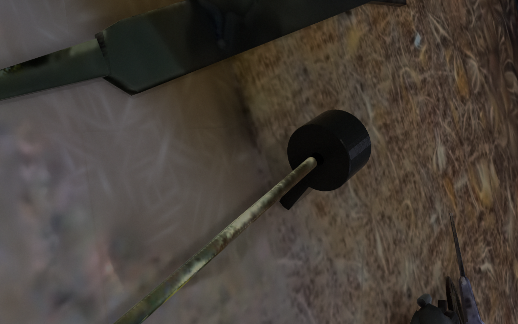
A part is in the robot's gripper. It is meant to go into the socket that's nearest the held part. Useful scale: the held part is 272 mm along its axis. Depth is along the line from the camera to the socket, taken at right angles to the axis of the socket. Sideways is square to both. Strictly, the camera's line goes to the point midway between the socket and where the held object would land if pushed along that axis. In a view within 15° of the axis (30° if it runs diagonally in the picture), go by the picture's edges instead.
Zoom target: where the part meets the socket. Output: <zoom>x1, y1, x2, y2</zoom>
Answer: <zoom>250, 110, 350, 210</zoom>
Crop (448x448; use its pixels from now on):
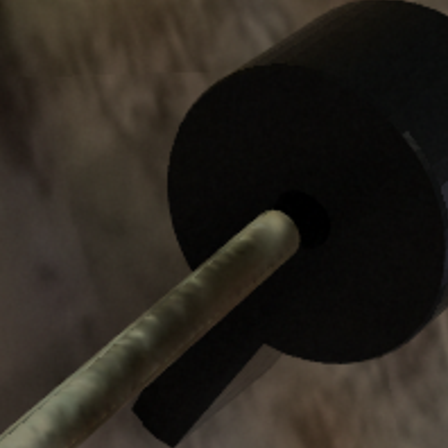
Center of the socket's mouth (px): (301, 219)
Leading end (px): (278, 233)
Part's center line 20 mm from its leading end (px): (152, 329)
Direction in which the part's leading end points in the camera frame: [0.60, -0.40, 0.69]
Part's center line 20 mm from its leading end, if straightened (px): (160, 322)
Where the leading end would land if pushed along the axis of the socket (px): (288, 225)
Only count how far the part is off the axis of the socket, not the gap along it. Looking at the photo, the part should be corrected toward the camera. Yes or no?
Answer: Yes
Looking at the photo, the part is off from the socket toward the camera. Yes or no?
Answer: No
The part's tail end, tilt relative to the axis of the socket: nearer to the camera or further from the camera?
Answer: Further
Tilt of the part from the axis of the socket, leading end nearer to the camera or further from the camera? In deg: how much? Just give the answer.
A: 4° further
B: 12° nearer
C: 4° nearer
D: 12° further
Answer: C
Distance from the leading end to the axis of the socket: 1.6 mm
